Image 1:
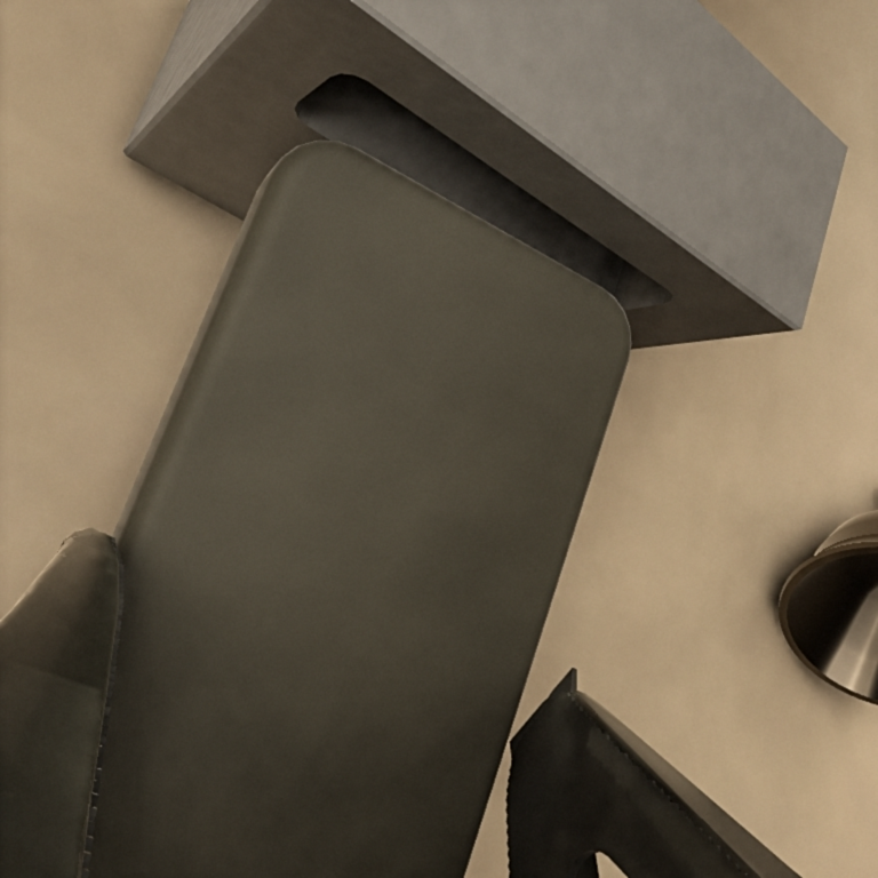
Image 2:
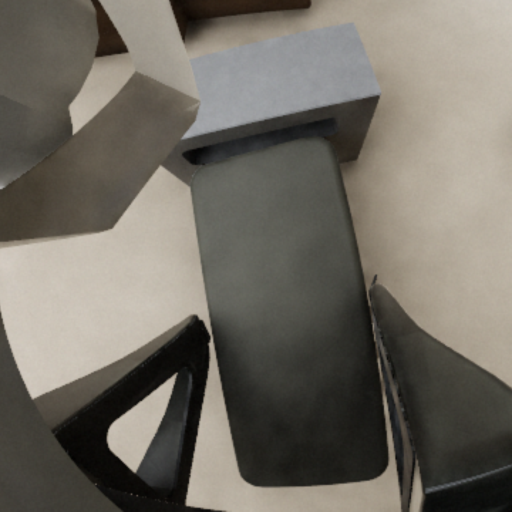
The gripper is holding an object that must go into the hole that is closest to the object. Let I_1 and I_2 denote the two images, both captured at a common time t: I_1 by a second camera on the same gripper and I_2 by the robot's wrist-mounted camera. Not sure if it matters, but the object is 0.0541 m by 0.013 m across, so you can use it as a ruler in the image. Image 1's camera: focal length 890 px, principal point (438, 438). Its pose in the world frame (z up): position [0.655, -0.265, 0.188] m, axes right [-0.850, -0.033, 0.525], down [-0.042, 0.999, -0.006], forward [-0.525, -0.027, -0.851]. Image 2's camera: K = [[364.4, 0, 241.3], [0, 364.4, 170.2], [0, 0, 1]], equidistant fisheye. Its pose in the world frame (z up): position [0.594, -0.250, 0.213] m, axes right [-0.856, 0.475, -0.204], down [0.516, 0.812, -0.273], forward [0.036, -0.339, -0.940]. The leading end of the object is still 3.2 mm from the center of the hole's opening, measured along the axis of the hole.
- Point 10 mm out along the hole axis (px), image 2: (267, 168)
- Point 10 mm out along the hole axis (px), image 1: (474, 278)

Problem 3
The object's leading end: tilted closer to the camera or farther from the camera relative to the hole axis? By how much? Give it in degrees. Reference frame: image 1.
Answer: Closer, 1 degree
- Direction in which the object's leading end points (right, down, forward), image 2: [-0.16, -0.94, 0.29]
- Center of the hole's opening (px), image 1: (496, 212)

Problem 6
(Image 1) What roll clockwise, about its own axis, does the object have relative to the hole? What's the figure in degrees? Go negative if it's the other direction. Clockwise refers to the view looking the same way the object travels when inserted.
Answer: -8

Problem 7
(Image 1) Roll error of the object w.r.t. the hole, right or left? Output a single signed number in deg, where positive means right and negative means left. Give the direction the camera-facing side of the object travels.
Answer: -8
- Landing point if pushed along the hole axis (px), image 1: (478, 207)
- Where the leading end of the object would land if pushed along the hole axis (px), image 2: (257, 145)

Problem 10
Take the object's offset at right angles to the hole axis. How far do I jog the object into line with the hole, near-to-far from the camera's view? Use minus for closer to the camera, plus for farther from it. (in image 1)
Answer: -0.7 mm

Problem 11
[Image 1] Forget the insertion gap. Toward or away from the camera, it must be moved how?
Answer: Toward the camera
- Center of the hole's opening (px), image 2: (261, 142)

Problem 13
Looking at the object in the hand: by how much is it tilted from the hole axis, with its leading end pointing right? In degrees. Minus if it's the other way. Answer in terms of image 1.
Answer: 1

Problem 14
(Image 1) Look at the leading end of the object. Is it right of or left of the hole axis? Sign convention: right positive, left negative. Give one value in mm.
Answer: -2.6

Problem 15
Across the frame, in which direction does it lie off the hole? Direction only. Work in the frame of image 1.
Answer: left
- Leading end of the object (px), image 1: (470, 228)
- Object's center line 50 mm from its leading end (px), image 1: (340, 585)
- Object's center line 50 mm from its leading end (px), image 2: (284, 291)
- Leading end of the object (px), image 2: (259, 153)

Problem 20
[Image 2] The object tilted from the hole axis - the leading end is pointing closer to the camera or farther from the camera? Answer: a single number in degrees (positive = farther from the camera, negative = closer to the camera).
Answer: -1

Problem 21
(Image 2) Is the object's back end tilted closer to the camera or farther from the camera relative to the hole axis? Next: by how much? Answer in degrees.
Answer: Farther, 1 degree
